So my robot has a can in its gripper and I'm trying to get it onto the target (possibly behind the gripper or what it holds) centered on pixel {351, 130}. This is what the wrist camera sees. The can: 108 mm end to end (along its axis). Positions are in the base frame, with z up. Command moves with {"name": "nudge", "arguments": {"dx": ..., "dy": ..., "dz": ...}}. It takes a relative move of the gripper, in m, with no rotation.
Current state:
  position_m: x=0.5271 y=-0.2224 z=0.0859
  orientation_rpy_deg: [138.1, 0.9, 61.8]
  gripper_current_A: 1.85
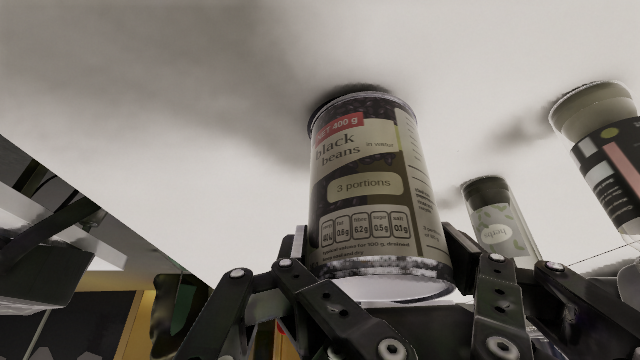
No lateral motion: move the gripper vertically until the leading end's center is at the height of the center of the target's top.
{"name": "nudge", "arguments": {"dx": 0.0000, "dy": 0.0000, "dz": -0.0093}}

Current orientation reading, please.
[138.1, 0.9, 61.8]
